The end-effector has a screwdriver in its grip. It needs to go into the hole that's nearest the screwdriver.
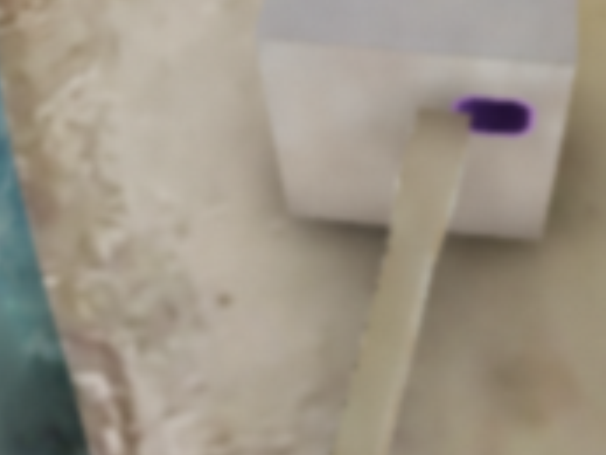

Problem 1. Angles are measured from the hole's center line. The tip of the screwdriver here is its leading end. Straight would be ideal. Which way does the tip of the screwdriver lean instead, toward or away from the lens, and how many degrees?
Away from the lens, 2°

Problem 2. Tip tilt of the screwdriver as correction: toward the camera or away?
As correction, the tip should be tilted 2° toward the camera.

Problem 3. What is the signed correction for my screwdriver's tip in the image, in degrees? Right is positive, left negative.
-5°

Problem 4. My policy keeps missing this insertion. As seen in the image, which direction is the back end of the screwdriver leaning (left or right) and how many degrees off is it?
Left, 5 degrees

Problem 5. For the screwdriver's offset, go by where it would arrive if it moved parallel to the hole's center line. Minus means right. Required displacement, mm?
-7.0 mm

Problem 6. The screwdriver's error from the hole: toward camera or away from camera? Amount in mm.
Toward camera, 2.1 mm.

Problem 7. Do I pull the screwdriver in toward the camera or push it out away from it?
Push it out away from the camera, 2.1 mm.
